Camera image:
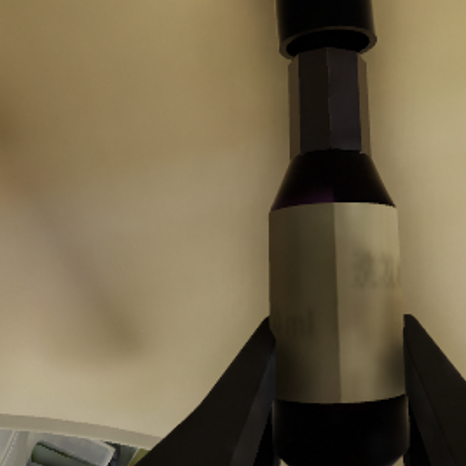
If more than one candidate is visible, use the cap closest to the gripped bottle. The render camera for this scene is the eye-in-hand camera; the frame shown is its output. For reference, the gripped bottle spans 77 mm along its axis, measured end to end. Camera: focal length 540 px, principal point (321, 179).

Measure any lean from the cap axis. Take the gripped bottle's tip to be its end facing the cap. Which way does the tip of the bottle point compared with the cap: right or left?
Right
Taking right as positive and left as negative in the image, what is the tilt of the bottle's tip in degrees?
4°
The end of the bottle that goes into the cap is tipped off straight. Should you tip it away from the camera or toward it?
toward
